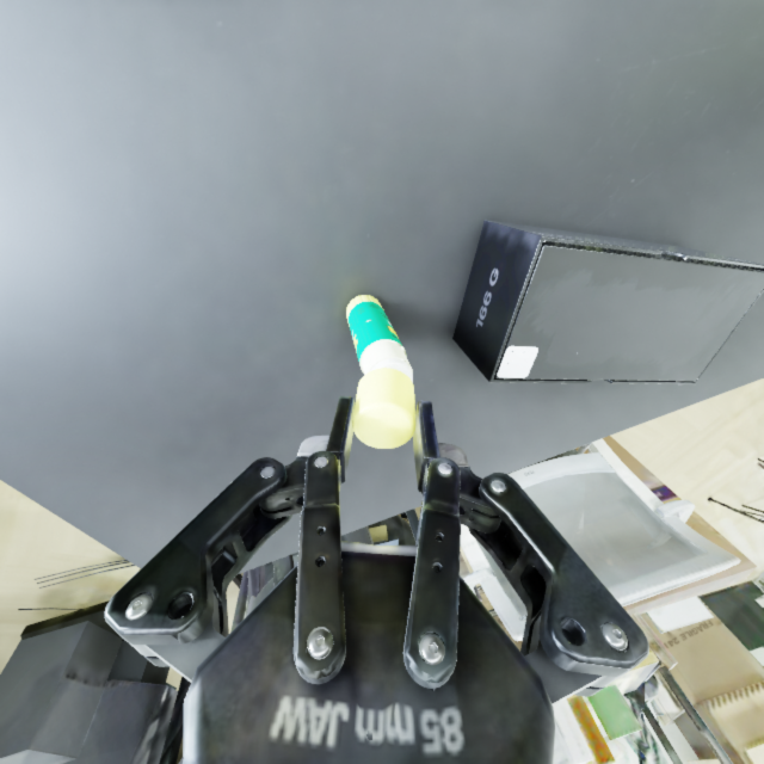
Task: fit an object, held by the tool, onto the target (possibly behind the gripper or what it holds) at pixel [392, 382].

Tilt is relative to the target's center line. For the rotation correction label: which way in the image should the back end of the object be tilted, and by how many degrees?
Right, 14°
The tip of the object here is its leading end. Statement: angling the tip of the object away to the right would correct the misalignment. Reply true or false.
false
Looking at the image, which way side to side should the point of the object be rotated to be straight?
Left
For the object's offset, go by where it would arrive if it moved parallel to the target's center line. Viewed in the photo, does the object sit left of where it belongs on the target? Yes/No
Yes
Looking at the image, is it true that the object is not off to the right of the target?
Yes
